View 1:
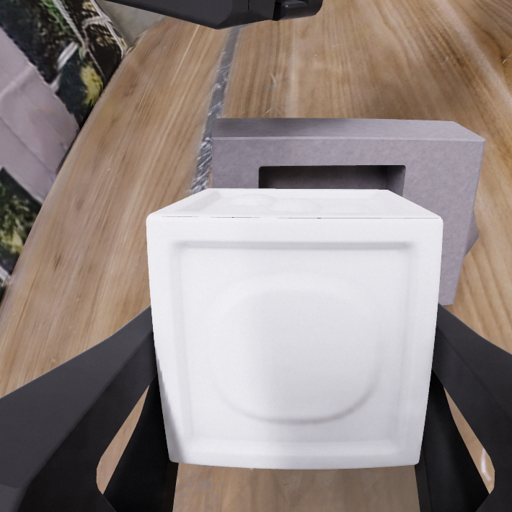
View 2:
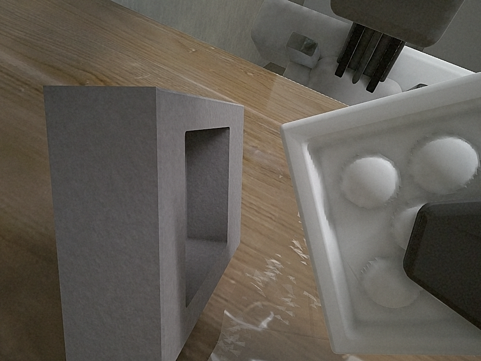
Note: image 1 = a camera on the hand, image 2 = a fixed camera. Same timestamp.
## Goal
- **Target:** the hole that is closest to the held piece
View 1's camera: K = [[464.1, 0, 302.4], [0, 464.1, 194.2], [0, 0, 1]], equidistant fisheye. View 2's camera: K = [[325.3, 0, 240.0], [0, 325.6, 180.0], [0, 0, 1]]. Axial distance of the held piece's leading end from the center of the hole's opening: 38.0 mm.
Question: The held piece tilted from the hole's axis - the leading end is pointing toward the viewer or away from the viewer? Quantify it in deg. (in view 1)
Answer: away, 18 deg

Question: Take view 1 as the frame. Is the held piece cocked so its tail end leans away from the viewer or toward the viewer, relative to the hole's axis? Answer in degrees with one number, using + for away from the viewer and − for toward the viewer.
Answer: -18

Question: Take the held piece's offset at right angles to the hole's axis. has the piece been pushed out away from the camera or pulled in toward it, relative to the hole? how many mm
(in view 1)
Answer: pulled in toward the camera, 10.6 mm

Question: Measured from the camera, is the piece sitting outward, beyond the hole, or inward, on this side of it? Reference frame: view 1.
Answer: Inward

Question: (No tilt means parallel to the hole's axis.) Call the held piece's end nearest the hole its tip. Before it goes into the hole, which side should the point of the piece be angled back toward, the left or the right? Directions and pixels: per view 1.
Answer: It should be angled back toward the left.

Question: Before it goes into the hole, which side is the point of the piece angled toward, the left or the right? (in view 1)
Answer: It's angled toward the right.

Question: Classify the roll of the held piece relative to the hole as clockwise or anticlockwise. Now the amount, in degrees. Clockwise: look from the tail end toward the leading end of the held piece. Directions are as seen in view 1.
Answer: anticlockwise, 1 deg
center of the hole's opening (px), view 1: [330, 234]
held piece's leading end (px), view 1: [296, 279]
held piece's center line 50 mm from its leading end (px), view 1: [293, 352]
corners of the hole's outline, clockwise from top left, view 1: [258, 166], [406, 165], [389, 289], [259, 297]
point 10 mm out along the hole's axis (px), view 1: [335, 246]
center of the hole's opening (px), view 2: [211, 202]
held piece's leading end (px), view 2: [319, 211]
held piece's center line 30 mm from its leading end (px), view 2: [435, 193]
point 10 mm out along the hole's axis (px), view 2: [237, 204]
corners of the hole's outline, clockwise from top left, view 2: [184, 131], [229, 126], [227, 244], [185, 309]
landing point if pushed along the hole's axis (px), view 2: [195, 201]
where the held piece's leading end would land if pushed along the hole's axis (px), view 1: [282, 223]

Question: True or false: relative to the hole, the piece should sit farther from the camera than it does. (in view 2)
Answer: True
